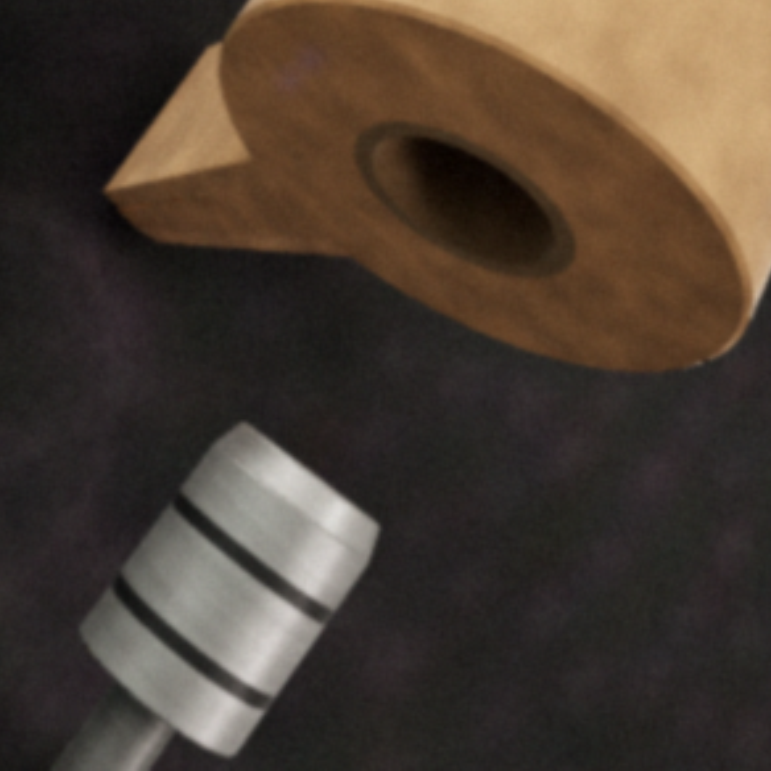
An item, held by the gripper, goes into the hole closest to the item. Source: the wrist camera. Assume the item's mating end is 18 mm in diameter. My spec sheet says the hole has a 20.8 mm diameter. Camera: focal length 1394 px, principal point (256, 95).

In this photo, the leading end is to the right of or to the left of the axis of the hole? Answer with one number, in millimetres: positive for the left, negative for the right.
-0.6
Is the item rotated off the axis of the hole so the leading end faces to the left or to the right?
Right
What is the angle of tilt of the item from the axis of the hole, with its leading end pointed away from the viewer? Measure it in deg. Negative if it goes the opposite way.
-14
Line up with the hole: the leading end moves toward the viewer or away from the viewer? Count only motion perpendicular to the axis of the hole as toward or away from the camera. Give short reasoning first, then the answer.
Leading end at (311, 472), hole at (461, 202)
Gap along the axis ≈ 31.5 mm
Pushed straight in, it lands at (461, 213)
Its miss has a component of 9.1 px away from the viewer
Scale that way ≈ 4.26 px/mm
Offset = 9.1 / 4.26 = 2.1 mm
Answer: Toward
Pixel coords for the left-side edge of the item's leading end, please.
(239, 417)
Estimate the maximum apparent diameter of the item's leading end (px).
182 px
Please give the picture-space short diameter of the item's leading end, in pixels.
1 px
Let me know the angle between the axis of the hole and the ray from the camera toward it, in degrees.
64°
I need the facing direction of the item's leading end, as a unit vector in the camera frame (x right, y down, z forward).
[0.60, -0.78, 0.18]
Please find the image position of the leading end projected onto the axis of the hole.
(308, 464)
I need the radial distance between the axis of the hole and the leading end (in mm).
2.2 mm
